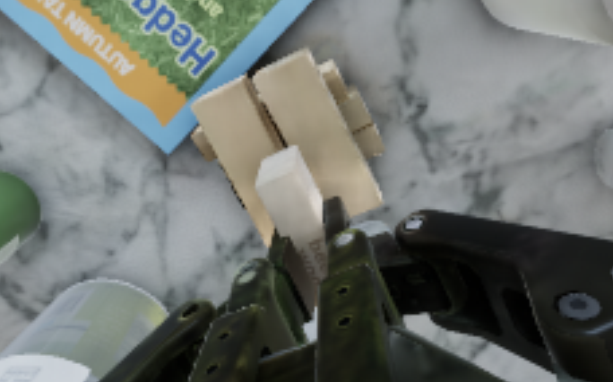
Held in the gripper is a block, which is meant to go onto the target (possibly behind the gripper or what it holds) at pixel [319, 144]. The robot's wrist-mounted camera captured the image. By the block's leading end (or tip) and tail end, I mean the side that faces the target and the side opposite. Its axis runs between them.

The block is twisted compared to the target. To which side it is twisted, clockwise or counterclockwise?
Clockwise

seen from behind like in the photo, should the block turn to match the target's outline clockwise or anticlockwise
anticlockwise

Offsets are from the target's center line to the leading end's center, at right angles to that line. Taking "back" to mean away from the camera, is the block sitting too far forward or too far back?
too far back
